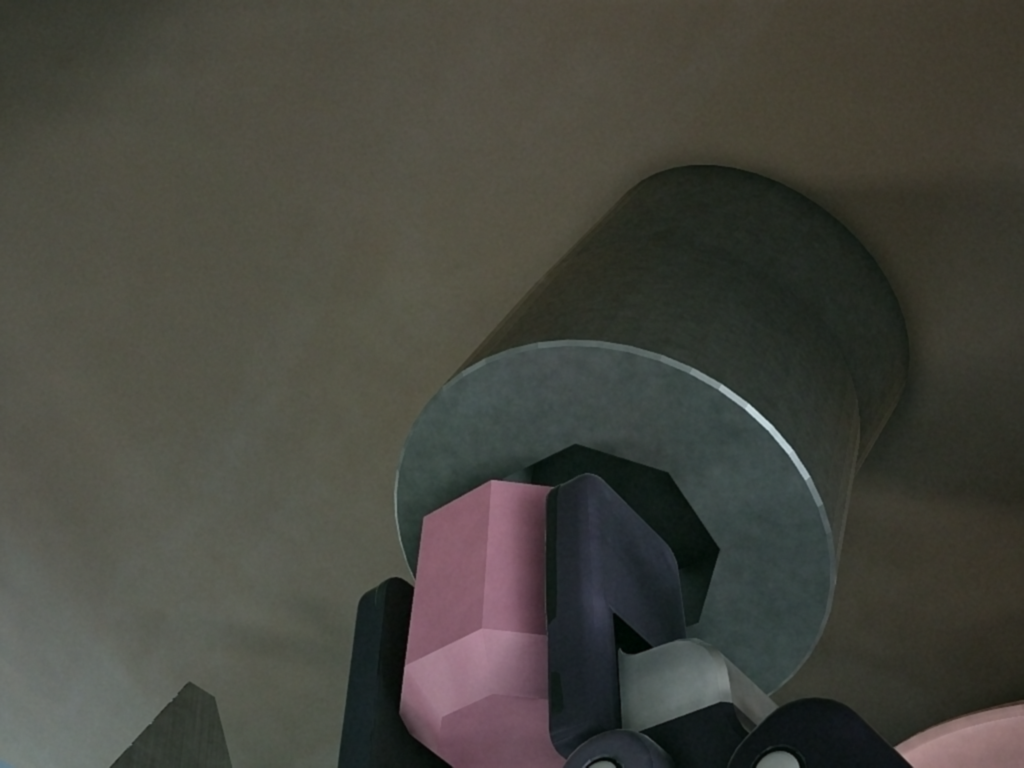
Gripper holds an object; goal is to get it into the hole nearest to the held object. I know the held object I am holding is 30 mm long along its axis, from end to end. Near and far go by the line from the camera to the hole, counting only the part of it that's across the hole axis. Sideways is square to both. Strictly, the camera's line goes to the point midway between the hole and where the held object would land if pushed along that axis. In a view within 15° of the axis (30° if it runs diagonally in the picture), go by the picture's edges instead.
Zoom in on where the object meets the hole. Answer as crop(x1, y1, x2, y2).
crop(200, 198, 770, 768)
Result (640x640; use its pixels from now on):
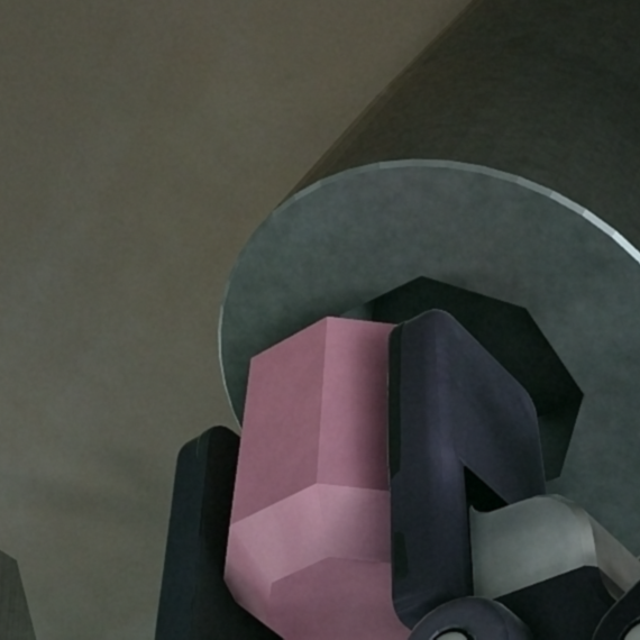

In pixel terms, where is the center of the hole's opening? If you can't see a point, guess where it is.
(449, 395)

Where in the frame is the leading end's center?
(360, 402)

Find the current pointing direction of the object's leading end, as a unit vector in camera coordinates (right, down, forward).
[0.03, -0.62, 0.79]

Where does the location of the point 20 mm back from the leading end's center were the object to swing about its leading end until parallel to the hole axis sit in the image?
(301, 502)

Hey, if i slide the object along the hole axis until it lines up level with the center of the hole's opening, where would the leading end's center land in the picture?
(379, 371)

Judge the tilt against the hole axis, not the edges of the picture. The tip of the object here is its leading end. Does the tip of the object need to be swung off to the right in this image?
Yes.

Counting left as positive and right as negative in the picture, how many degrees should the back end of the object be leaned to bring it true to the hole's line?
20°

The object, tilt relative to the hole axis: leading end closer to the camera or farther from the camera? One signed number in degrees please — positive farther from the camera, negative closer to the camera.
-4

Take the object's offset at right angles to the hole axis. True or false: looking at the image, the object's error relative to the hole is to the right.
False

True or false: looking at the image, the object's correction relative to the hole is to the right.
True

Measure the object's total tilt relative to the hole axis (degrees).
21
